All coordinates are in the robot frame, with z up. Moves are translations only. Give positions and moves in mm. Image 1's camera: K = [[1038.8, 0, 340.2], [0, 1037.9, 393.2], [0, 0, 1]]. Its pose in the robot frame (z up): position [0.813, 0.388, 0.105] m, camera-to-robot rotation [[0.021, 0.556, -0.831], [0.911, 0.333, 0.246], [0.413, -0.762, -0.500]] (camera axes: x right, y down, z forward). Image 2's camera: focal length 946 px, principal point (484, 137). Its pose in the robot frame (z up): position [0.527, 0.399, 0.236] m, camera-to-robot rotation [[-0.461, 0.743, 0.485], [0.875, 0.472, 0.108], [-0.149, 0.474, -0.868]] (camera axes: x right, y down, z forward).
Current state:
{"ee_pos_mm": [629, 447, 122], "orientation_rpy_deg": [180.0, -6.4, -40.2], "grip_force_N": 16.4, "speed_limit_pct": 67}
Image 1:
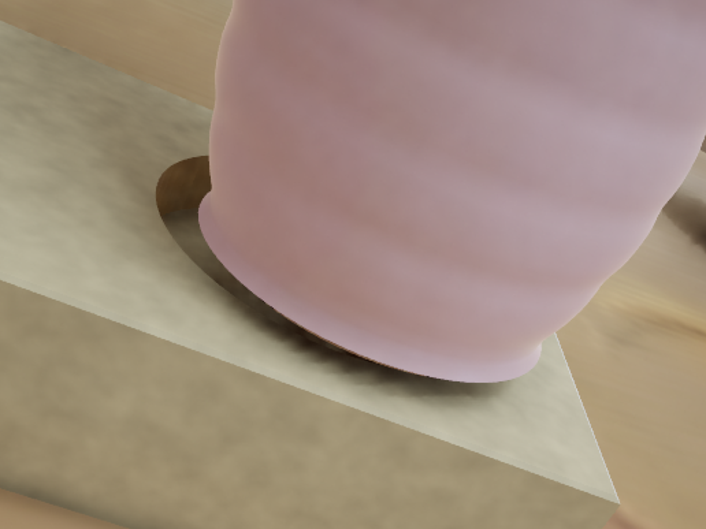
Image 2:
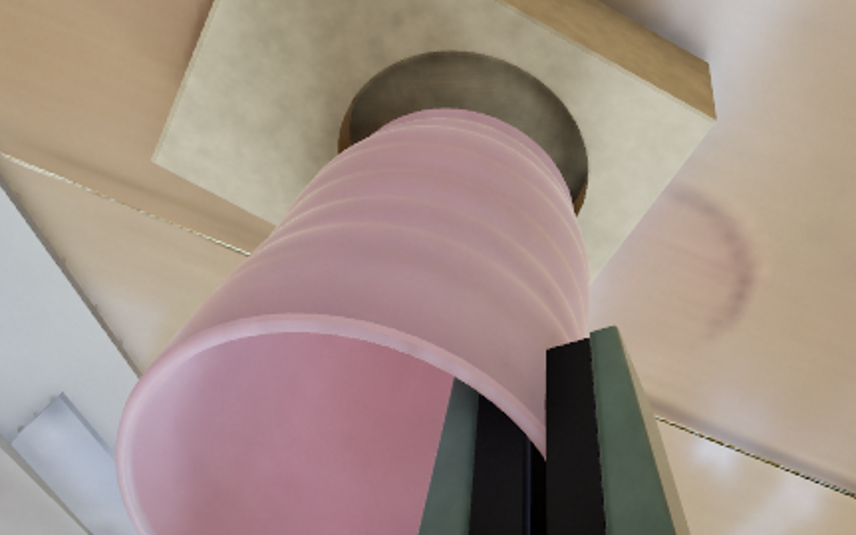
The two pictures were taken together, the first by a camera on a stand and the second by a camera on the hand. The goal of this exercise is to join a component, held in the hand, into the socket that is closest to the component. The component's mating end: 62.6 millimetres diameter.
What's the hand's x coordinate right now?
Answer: 629
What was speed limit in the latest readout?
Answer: 67%
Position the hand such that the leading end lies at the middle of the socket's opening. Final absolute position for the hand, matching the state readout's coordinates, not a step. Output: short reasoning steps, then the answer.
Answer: Now at [629, 447, 122]
Move by [-11, -5, -3]
x: 629 - 11 = 618
y: 447 - 5 = 442
z: 122 - 3 = 119
Answer: [618, 442, 119]
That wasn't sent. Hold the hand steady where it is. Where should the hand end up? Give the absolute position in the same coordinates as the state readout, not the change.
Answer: [629, 447, 122]
